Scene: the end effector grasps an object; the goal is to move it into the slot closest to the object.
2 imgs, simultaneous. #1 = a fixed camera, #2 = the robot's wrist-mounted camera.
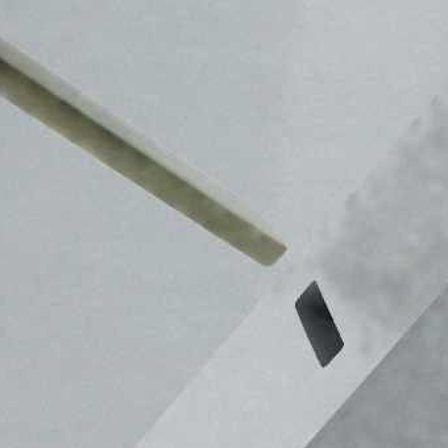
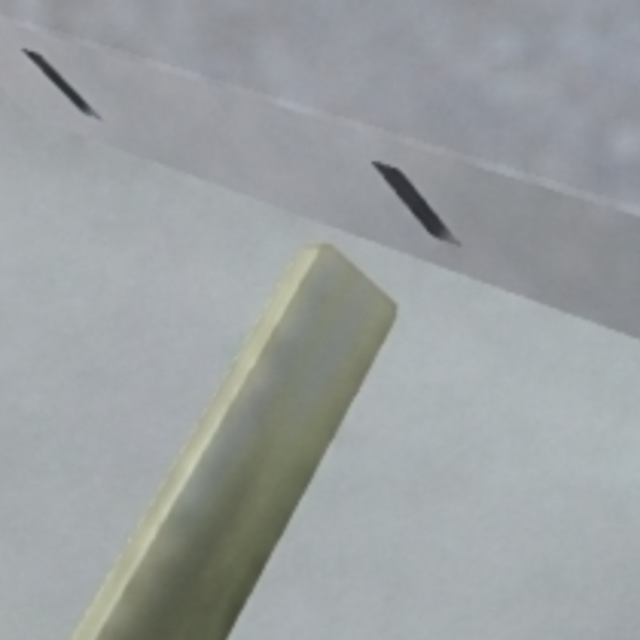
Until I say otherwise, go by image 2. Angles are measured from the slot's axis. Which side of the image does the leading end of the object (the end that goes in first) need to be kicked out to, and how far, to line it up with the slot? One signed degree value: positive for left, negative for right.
-7°
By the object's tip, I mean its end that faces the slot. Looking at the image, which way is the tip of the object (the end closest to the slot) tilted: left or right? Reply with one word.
left
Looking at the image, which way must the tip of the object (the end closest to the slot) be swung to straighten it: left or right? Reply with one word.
right
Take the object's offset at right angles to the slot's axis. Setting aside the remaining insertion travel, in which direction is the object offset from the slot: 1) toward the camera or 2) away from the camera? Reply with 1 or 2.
1
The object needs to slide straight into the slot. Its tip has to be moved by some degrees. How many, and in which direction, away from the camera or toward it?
8 degrees, toward the camera.
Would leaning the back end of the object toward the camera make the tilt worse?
Yes
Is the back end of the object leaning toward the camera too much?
Yes
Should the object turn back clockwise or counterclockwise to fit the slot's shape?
clockwise
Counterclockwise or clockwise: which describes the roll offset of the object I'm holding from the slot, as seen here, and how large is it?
Counterclockwise, 11°.
